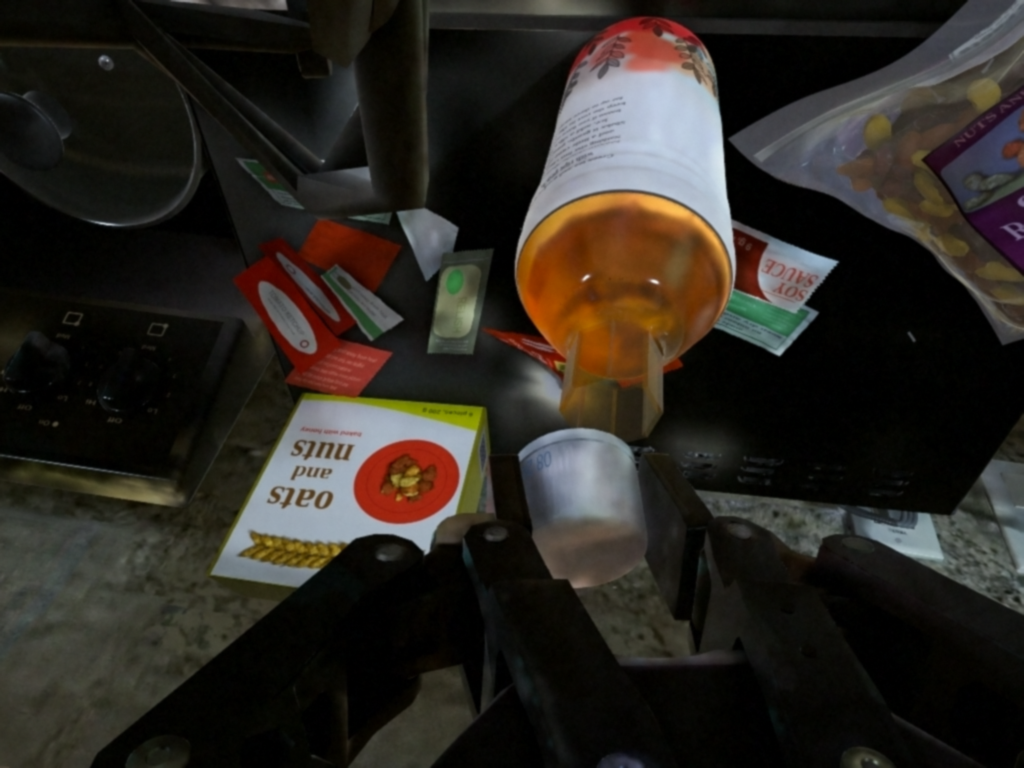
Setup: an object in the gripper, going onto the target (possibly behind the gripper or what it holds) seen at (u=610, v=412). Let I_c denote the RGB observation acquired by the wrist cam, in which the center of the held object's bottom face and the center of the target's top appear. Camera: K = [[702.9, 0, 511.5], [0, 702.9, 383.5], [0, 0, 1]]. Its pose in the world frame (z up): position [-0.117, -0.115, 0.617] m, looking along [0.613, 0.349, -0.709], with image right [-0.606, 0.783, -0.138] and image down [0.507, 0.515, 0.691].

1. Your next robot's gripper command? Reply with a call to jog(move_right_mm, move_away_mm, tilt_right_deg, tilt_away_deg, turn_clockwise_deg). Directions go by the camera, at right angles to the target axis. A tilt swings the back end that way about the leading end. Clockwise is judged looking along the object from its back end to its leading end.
jog(8.0, -9.4, -10, 1, 0)
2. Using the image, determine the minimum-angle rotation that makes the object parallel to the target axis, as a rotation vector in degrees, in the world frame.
[6, 7, 0]
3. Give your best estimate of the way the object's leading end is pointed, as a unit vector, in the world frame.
[0.12, -0.11, -0.99]
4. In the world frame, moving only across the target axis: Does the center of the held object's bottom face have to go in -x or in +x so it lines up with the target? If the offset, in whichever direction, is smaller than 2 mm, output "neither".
-x
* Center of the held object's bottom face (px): (573, 470)
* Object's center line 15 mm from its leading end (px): (579, 520)
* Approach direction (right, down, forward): [0.14, -0.69, 0.71]
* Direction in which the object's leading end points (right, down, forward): [-0.03, -0.68, 0.74]
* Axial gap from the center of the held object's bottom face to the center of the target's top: 12.0 mm
